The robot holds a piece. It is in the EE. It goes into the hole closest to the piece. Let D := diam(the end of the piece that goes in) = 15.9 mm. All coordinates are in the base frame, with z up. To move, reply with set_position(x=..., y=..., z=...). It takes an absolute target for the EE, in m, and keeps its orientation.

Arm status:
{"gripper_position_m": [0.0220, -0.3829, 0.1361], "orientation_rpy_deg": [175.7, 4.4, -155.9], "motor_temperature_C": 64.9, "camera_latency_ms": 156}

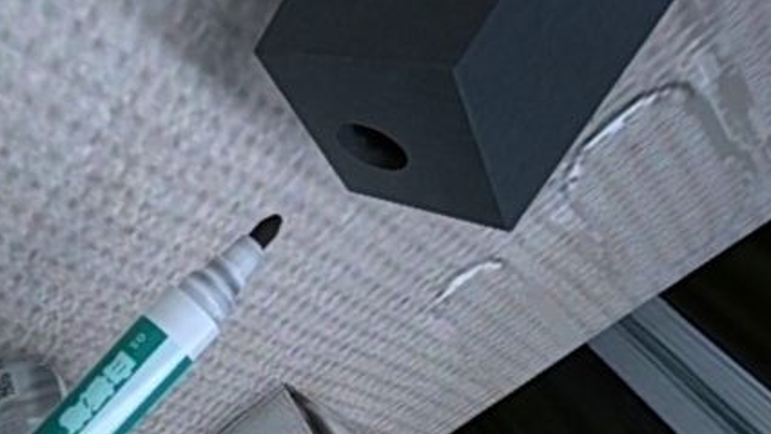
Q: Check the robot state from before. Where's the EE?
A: [0.0220, -0.3829, 0.1361]
